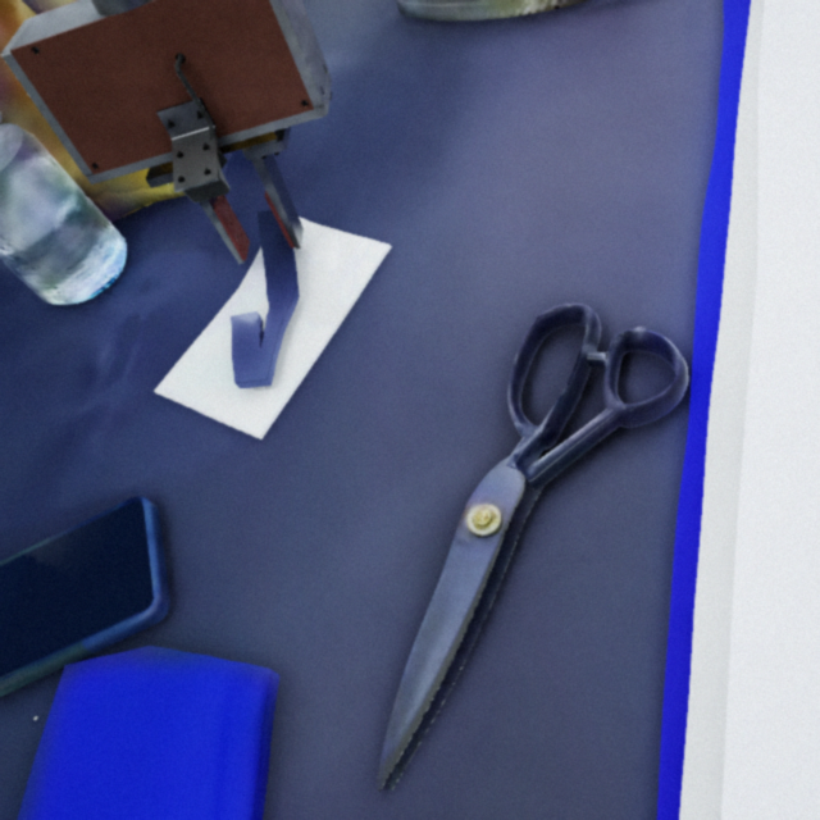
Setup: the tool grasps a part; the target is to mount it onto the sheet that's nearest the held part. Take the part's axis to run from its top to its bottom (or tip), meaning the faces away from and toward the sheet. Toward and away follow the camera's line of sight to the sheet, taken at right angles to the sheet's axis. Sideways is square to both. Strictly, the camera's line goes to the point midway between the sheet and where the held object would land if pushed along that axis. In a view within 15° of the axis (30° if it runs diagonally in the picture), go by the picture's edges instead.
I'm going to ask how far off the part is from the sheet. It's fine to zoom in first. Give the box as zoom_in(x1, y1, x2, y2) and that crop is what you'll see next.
zoom_in(30, 130, 410, 510)
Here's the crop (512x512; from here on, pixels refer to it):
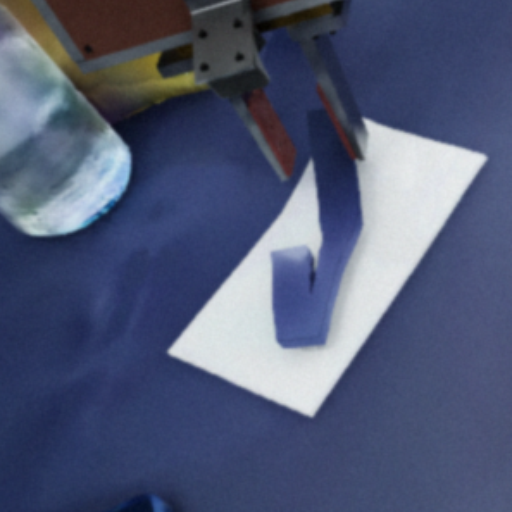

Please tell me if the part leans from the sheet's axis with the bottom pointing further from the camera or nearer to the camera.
further

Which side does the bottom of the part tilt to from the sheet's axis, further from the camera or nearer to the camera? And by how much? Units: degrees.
3 degrees further

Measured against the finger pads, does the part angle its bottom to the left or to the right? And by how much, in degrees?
Hard to tell from this view: somewhere between 20 degrees left and 9 degrees right. A closer look or another angle would help.

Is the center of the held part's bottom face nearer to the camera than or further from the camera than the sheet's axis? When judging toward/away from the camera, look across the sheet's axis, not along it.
further

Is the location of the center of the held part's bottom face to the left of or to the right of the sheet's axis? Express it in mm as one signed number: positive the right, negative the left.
5.3

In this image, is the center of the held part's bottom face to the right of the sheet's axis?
yes
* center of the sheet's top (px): x=327, y=245
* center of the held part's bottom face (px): x=324, y=222
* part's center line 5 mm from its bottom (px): x=320, y=215
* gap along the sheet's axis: 7.9 mm
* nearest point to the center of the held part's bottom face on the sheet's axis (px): x=319, y=235
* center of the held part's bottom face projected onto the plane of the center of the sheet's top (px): x=331, y=233
